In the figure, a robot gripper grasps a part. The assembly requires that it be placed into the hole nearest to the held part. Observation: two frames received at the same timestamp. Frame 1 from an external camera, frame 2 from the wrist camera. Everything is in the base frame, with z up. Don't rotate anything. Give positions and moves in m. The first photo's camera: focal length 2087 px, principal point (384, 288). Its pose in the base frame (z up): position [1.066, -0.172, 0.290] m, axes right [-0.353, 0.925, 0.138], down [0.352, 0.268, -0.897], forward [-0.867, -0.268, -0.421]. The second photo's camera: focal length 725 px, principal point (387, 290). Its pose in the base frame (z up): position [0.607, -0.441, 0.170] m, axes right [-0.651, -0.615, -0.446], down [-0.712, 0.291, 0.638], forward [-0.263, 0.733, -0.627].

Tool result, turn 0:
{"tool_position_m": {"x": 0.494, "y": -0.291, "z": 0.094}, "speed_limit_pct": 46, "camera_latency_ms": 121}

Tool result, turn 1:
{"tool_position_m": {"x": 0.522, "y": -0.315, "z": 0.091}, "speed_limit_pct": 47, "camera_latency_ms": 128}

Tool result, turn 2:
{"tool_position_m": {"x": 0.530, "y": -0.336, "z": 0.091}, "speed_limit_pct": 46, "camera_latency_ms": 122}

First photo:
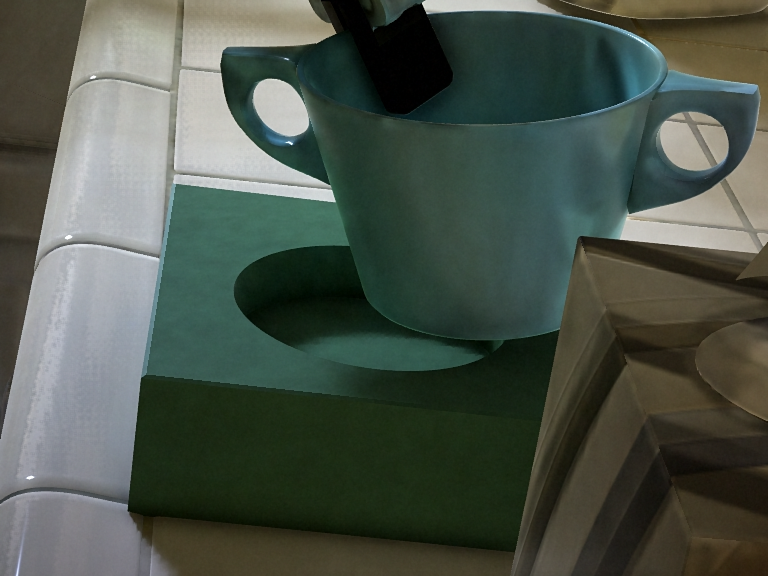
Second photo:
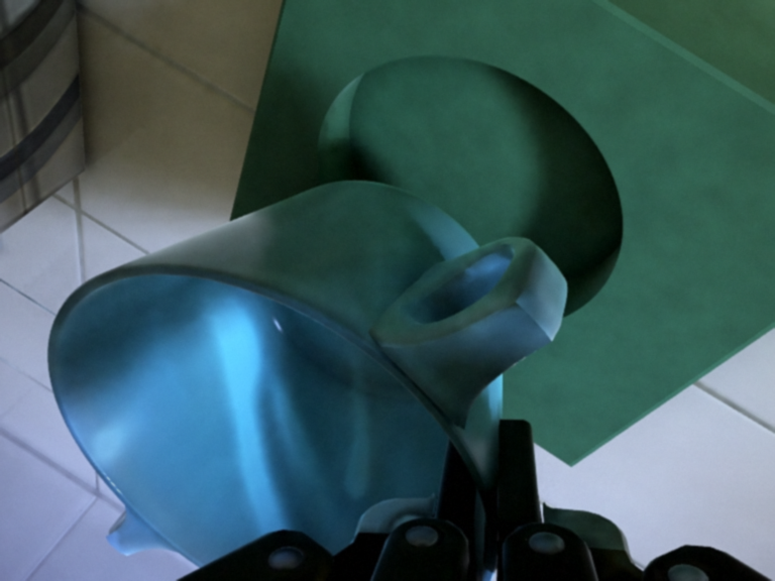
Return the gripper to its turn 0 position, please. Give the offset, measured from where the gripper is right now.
{"x": -0.036, "y": 0.045, "z": 0.003}
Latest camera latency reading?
122 ms
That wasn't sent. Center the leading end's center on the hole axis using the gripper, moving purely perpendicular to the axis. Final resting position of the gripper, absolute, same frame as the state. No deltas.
{"x": 0.536, "y": -0.365, "z": 0.091}
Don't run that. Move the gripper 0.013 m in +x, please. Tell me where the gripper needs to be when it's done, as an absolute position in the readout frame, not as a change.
{"x": 0.543, "y": -0.336, "z": 0.091}
